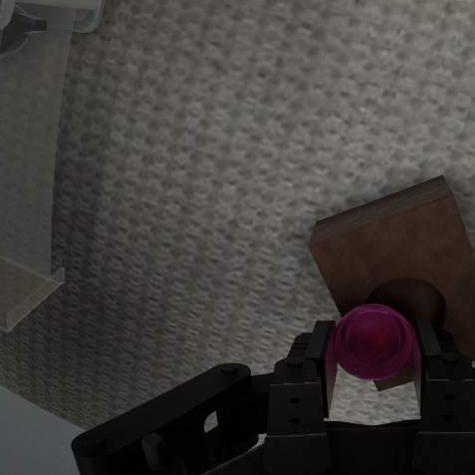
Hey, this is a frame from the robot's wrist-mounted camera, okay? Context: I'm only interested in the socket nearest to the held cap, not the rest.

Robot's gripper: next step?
Tilt the held cap's tail end 9 degrees away from the viewer, pivoting on its leading end. Move the held cap 12 mm to the right and 4 mm toward the viewer. Then push it straight in.
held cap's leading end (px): (373, 333)
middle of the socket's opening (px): (405, 314)
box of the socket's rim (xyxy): [363, 277, 446, 348]
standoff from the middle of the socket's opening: 7 mm
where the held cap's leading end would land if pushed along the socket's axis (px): (373, 324)
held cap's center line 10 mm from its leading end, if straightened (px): (373, 348)
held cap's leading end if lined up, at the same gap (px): (406, 323)
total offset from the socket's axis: 13 mm
